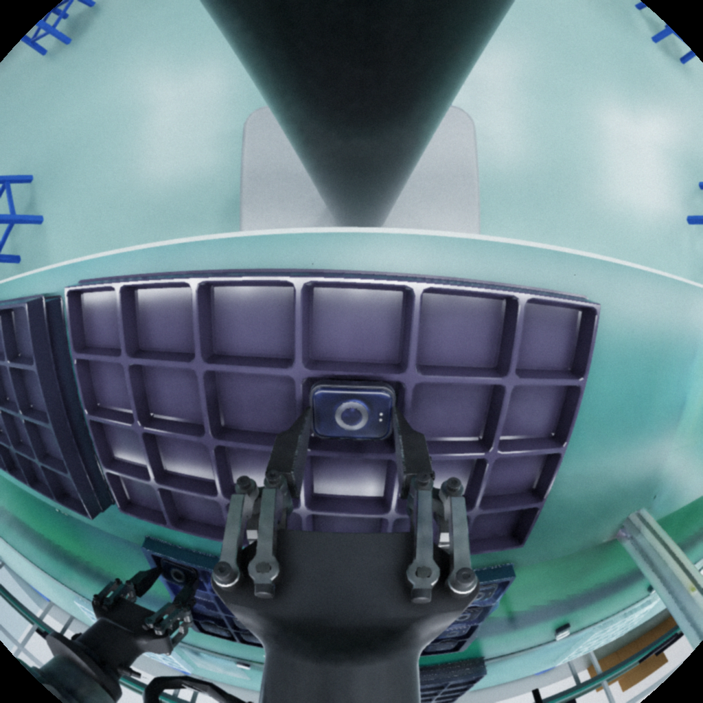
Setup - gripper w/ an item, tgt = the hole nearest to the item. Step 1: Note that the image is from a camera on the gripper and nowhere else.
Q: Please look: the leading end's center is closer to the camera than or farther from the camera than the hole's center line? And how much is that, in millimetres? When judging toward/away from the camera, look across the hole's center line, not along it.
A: Closer, 12.3 mm
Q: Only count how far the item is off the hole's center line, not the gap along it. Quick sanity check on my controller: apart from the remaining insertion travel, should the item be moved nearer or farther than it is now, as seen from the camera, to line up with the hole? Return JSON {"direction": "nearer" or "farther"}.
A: {"direction": "farther"}
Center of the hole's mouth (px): (352, 418)
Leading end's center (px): (352, 408)
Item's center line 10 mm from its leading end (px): (351, 416)
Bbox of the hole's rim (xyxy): [301, 376, 407, 455]
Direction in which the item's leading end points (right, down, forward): [0.03, -0.32, 0.95]
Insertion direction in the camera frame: [0.03, -0.26, 0.97]
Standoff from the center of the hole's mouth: 9.5 mm
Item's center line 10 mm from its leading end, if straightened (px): (351, 415)
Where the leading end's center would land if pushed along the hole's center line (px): (352, 402)
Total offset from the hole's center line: 12.3 mm
